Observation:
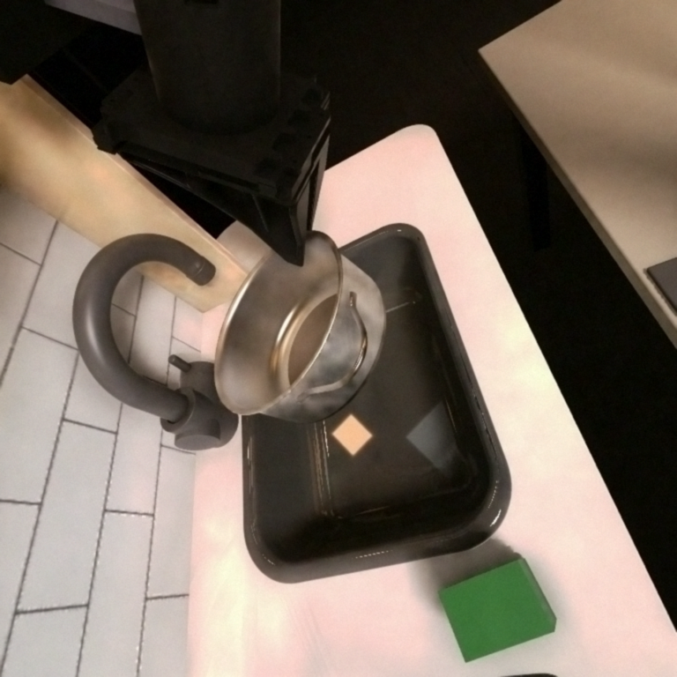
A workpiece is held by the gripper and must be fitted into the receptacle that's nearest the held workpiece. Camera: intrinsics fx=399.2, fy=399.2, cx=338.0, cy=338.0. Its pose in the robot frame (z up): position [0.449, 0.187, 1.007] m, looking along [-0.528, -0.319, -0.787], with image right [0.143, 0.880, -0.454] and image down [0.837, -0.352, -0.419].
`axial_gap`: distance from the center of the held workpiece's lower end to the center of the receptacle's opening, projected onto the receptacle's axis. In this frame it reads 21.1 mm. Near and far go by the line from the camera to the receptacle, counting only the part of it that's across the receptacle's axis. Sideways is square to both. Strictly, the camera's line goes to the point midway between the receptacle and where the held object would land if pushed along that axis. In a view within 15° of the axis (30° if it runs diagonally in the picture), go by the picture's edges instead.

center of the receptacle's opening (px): [340, 377]
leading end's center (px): [327, 346]
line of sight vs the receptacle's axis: 34 degrees
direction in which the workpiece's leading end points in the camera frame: [0.68, 0.37, 0.63]
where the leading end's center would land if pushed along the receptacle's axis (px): [341, 358]
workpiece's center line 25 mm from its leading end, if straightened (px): [309, 331]
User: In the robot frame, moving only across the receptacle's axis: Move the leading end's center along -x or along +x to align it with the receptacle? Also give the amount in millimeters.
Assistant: +x, 14.8 mm
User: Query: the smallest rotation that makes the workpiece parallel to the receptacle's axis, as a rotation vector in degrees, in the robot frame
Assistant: [-16, 4, 0]
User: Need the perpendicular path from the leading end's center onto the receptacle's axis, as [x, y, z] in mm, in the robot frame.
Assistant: [14.8, -3.1, 0.0]
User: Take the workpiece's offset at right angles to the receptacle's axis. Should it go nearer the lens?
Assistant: Yes
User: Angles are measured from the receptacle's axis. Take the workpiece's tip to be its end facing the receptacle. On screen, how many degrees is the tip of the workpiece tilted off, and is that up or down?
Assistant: 10°, up
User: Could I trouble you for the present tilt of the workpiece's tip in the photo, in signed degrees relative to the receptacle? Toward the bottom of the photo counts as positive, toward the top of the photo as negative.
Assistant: -10°
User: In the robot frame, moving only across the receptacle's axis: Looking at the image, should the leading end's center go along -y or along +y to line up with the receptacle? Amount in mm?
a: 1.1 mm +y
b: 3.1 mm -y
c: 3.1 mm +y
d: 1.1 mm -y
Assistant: b
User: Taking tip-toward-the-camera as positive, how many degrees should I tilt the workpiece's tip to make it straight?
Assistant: -13 degrees
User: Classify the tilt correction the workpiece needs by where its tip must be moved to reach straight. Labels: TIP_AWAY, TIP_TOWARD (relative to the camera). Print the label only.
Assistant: TIP_AWAY
